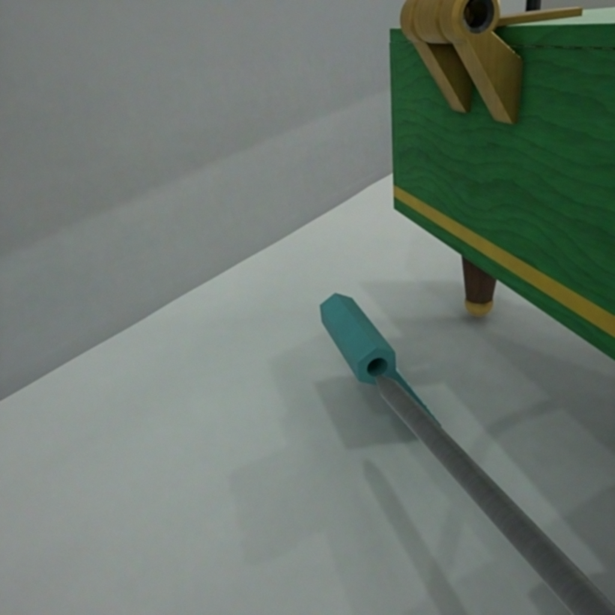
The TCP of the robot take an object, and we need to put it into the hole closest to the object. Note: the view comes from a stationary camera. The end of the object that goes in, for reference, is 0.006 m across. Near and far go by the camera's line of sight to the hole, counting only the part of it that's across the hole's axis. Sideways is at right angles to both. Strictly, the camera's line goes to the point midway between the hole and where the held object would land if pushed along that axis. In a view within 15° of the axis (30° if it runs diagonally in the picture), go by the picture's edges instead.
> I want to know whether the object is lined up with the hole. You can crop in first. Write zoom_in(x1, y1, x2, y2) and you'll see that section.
zoom_in(310, 330, 410, 430)
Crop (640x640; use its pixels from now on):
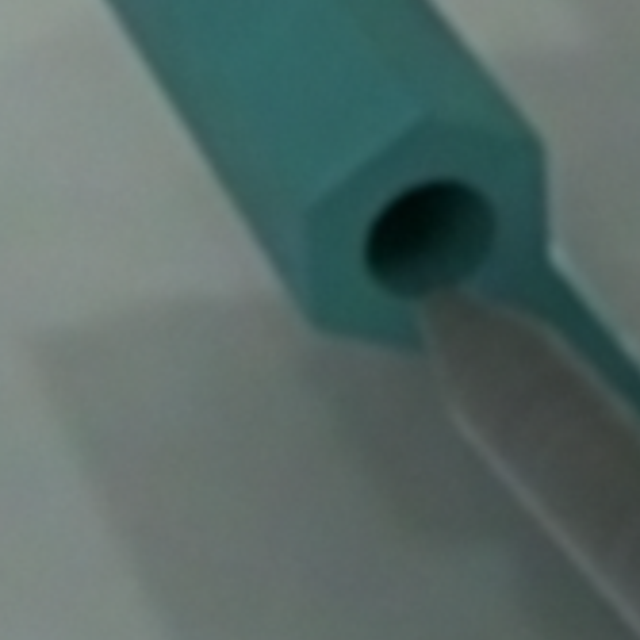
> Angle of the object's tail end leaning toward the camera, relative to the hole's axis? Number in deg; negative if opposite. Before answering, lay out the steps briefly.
If it were straight, the object would be seen about 41° from end-on
It's seen about 37° from end-on
Its tail end leans 41 - 37 = 4° toward the camera, so its leading end points away from the camera
So: 4
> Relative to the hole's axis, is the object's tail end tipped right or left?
right
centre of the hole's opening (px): x=430, y=239
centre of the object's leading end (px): x=442, y=307
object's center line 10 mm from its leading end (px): x=536, y=410
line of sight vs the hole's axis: 40°
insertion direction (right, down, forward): [-0.26, -0.43, 0.86]
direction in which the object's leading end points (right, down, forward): [-0.30, -0.33, 0.90]
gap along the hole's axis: 7.2 mm
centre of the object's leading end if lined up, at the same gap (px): x=488, y=321
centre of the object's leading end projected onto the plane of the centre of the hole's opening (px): x=385, y=225
